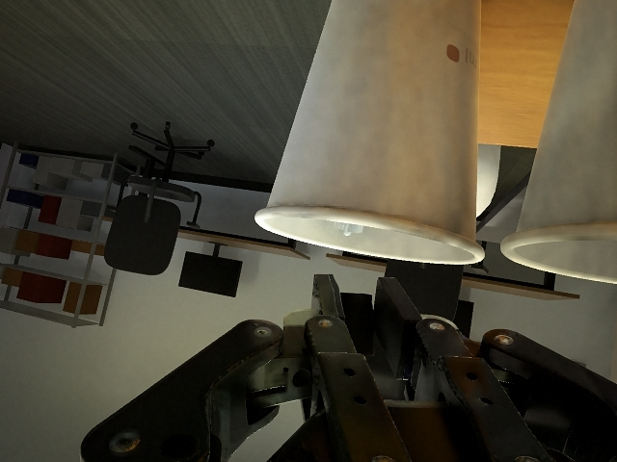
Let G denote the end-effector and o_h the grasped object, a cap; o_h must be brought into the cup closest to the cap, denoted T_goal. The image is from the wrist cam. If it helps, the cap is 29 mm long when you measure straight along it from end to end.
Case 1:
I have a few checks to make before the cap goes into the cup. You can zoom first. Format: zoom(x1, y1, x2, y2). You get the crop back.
zoom(257, 90, 617, 450)
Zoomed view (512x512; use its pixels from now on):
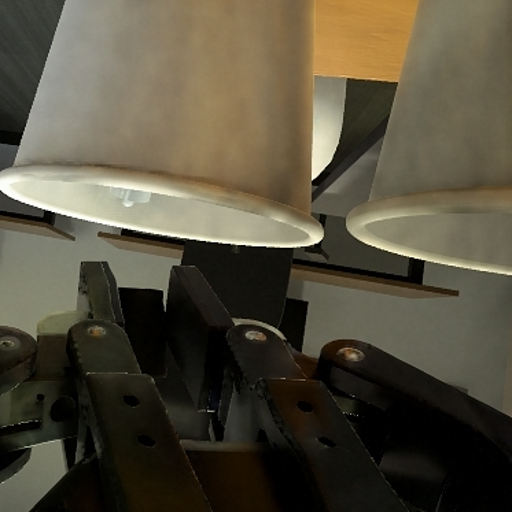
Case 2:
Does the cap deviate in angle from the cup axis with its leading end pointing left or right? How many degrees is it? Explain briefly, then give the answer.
Leading end at (135, 288)
10 mm back along its center line: (134, 324)
If it were straight, that would be at (128, 324)
The difference has a component of 5.1 px right
At about 3.63 px/mm, that's 5.1 / 3.63 = 1.4 mm
Its back end leans asin(1.4 / 10) = 8° that way, so its leading end points left
Answer: 8° left
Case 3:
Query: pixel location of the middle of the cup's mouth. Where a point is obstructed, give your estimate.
(153, 217)
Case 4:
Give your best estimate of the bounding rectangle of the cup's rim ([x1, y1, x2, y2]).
[7, 181, 309, 246]
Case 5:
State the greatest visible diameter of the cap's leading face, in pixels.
56
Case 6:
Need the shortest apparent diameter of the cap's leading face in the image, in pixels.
2
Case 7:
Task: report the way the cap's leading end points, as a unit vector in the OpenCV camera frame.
[0.05, -0.99, 0.16]
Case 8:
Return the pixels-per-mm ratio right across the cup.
3.6
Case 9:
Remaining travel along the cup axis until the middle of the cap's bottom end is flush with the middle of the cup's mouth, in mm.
20.3 mm
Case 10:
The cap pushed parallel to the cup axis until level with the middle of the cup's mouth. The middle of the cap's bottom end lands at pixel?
(147, 217)
